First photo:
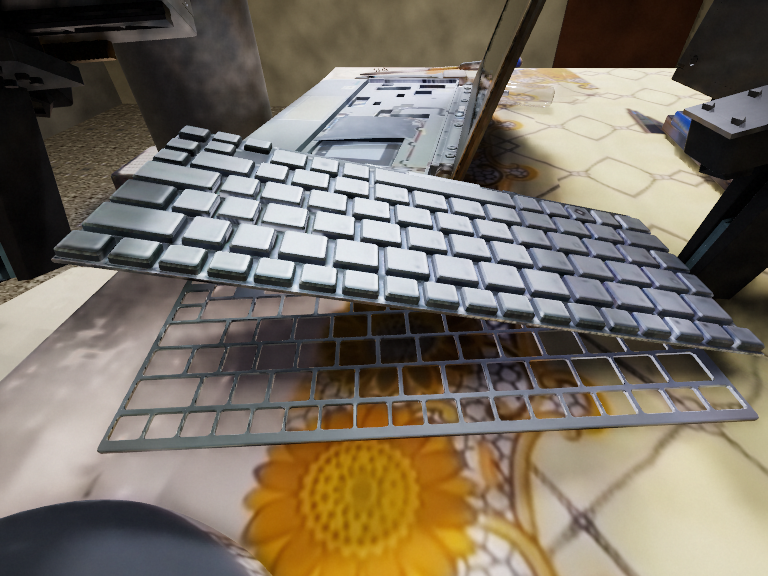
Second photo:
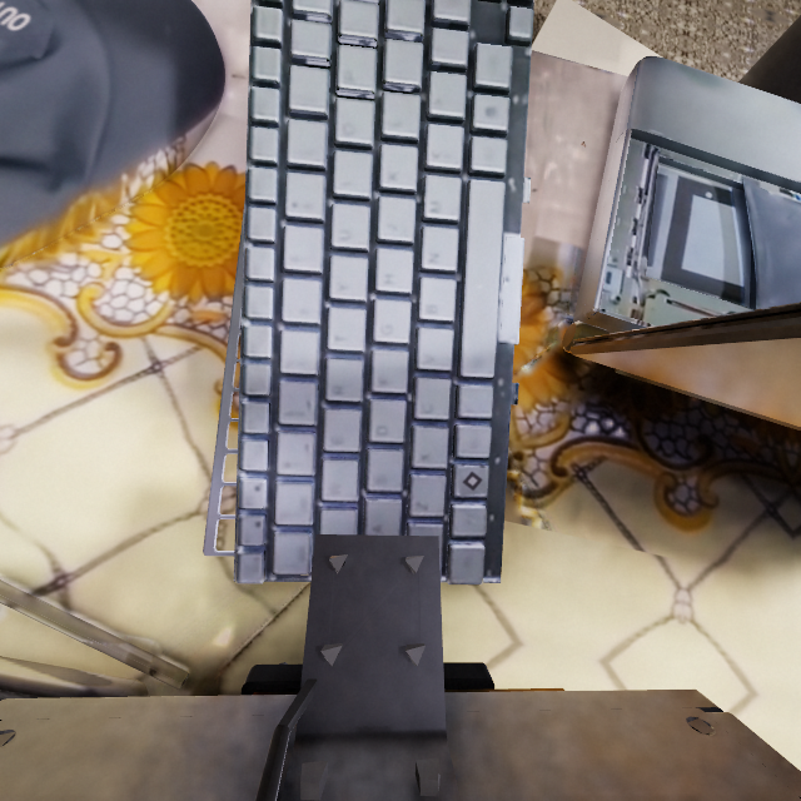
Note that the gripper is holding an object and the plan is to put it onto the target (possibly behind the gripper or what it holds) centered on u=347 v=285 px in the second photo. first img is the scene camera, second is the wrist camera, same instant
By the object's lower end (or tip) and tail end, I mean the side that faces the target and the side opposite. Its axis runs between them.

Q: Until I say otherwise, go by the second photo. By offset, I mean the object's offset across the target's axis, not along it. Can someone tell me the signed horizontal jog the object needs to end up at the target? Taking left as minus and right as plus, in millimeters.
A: -18.1 mm
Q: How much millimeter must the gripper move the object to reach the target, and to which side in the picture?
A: 18.1 mm to the left
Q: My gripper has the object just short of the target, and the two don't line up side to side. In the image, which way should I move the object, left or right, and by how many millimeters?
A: Left, 18.1 mm
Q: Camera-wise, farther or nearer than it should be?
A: Nearer
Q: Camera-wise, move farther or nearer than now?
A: Farther
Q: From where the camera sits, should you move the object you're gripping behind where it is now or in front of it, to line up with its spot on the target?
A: Behind
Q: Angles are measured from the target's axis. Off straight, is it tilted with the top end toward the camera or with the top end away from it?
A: Top toward
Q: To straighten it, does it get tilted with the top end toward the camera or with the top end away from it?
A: Top away
